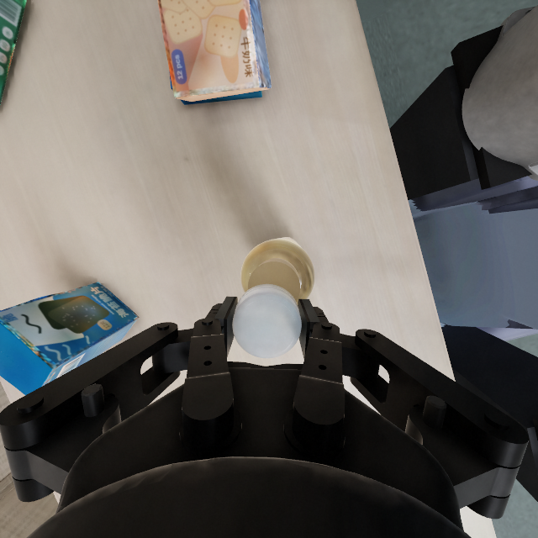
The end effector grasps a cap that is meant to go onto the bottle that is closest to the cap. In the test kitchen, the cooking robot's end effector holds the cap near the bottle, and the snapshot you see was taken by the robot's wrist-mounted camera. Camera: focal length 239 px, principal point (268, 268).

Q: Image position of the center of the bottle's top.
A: (273, 287)
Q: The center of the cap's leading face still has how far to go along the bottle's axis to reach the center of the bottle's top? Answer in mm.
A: Hard to tell from nearly end-on: roughly 0 to 12 mm. A look from the side would settle it.
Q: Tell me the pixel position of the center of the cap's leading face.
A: (267, 314)
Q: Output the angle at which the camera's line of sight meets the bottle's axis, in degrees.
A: 13 degrees
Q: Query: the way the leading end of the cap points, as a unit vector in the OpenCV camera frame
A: [0.00, -0.15, 0.99]
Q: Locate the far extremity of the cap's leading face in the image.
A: (258, 343)
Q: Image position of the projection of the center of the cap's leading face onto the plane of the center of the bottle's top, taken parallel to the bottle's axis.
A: (268, 311)
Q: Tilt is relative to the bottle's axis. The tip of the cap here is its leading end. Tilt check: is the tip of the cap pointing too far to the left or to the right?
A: left
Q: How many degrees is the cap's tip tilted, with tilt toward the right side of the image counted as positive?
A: -5°
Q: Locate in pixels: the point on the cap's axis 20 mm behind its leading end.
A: (266, 327)
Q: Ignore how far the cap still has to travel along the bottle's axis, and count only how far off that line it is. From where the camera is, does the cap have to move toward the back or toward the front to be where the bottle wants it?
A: front
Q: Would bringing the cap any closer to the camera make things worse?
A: No
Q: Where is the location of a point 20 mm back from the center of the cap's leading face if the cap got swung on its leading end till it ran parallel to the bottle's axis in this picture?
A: (263, 326)
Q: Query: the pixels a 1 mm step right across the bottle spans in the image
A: 1.5
